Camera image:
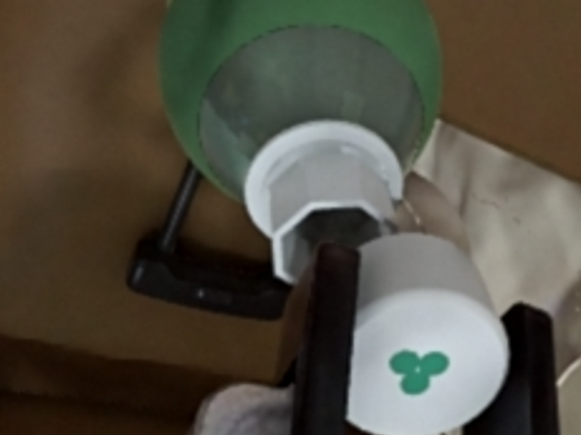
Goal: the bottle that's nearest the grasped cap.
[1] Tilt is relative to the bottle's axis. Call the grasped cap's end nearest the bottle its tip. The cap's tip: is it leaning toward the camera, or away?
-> away
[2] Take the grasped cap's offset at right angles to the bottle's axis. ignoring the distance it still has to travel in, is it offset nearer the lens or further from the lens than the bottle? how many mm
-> further from the lens, 4 mm
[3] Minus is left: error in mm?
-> 10 mm
